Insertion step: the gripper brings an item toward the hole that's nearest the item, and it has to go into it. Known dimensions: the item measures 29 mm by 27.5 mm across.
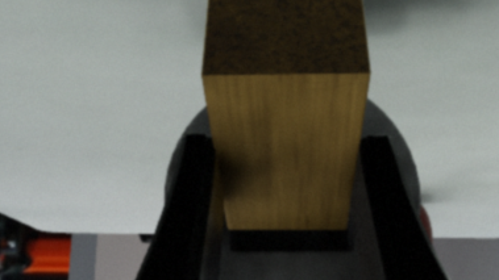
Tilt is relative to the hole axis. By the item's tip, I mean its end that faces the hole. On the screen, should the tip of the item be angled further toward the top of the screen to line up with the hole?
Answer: Yes

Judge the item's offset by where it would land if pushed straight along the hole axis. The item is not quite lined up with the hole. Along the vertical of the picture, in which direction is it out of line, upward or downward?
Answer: Upward

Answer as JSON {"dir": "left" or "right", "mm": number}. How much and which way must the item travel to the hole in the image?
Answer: {"dir": "right", "mm": 1.1}
